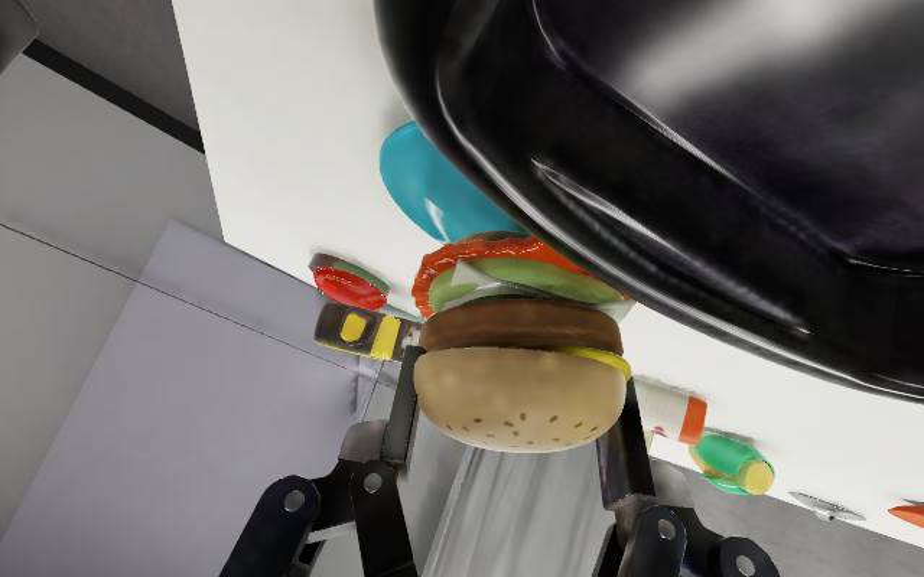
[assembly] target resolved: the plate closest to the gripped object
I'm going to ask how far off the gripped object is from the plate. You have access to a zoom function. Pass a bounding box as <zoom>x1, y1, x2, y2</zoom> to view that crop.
<zoom>280, 10, 790, 520</zoom>
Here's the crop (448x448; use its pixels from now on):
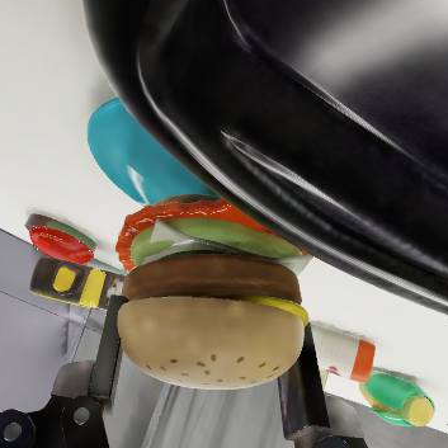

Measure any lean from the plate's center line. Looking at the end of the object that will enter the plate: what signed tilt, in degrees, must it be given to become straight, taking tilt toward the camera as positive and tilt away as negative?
10°

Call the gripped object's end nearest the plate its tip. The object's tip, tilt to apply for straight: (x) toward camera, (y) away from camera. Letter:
x

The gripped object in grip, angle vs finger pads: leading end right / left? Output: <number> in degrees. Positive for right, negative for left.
-3

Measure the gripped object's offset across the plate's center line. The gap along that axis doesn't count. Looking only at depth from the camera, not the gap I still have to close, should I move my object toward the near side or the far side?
Toward the near side.

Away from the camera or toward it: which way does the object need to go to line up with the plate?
toward

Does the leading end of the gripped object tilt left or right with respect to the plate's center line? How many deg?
left, 18°
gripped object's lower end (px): (196, 221)
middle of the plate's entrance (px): (200, 190)
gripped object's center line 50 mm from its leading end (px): (192, 339)
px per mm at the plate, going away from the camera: 1.1
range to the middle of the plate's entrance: 14.4 cm
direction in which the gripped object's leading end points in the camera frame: [0.07, -0.90, 0.43]
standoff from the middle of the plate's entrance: 7.9 mm
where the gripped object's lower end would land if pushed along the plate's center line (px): (203, 205)
